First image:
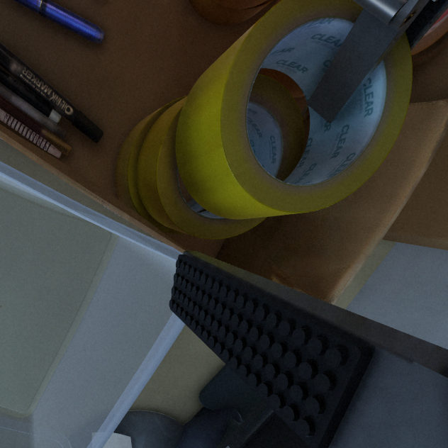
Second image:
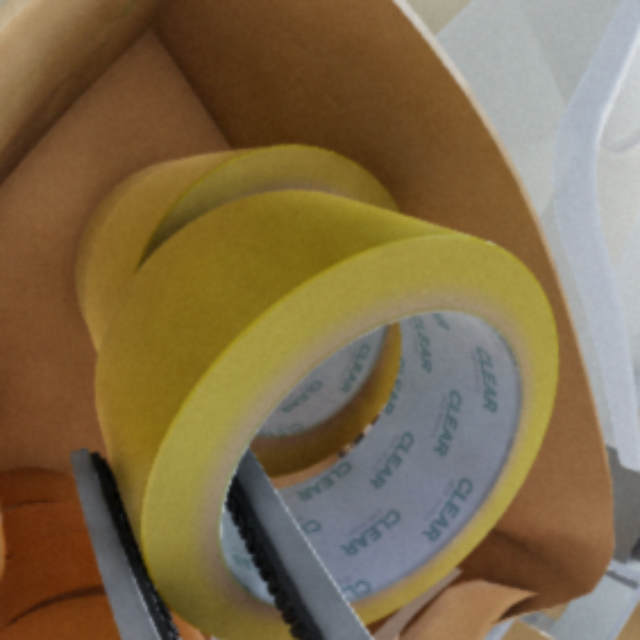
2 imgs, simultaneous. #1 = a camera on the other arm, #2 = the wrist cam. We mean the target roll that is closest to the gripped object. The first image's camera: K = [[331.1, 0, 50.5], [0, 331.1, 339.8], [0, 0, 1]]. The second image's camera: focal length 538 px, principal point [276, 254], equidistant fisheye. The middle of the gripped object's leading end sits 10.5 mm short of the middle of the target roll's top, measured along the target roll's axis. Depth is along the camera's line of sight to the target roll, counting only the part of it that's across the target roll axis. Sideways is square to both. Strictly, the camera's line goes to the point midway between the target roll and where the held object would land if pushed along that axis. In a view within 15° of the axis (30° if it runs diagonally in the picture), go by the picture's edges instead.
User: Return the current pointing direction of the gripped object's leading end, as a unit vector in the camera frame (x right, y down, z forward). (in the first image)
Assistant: [-0.08, -0.28, 0.96]
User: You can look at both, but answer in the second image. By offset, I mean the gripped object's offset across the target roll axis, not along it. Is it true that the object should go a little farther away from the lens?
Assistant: Yes
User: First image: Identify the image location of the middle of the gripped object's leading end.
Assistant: [249, 137]
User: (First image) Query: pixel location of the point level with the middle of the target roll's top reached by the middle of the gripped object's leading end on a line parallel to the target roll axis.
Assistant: [242, 139]
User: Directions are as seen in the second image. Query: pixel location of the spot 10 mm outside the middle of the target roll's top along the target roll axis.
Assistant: [314, 329]
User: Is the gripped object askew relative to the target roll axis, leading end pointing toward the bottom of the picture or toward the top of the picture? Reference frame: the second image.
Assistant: up
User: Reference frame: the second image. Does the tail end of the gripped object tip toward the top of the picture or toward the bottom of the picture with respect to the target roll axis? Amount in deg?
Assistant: 9° down
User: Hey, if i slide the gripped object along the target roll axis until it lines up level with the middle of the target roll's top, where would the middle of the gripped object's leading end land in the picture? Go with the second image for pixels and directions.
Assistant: [265, 364]
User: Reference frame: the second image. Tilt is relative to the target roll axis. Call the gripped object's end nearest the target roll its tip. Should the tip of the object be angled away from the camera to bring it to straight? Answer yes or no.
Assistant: no
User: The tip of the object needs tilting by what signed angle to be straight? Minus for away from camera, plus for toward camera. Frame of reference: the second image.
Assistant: +2°
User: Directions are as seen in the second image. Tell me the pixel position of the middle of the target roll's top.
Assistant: [297, 322]
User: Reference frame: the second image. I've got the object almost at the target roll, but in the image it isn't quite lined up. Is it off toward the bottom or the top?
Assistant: bottom
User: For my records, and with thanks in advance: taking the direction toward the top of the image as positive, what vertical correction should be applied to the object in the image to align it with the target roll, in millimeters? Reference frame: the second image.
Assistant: +17.6 mm
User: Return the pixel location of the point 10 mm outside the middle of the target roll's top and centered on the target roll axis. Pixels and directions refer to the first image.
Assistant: [236, 163]
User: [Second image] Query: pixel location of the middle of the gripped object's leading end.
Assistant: [282, 374]
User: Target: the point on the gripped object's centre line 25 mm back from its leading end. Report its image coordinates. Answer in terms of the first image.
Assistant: [273, 127]
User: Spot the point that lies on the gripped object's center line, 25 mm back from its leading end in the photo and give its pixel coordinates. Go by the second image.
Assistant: [320, 411]
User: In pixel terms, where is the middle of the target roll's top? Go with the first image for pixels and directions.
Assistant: [229, 163]
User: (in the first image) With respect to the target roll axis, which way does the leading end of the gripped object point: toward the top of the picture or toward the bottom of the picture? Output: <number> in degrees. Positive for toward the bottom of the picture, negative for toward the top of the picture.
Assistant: 8
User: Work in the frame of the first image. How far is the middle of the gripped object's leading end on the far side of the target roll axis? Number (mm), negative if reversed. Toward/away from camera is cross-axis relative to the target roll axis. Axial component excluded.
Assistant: 8.7
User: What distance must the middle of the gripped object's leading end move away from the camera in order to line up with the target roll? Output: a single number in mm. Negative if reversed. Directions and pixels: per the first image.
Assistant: -8.7
